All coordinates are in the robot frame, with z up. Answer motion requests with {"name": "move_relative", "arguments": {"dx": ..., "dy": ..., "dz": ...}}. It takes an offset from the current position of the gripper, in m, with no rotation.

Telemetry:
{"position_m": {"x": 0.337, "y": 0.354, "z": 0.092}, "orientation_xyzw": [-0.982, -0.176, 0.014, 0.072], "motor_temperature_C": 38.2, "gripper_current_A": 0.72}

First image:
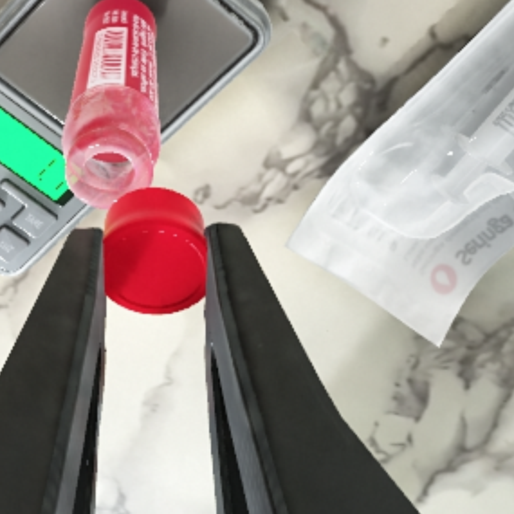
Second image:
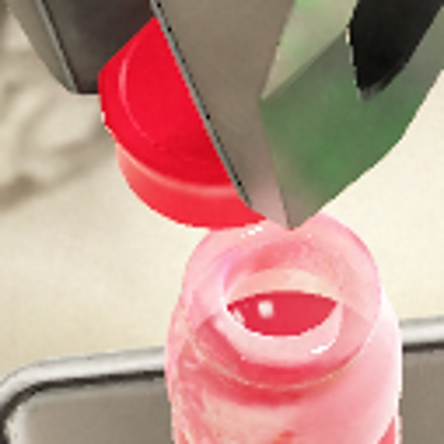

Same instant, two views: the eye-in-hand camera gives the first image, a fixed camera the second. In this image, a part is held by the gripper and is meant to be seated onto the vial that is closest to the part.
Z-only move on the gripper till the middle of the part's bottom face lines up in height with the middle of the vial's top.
{"name": "move_relative", "arguments": {"dx": 0.000, "dy": 0.000, "dz": -0.010}}
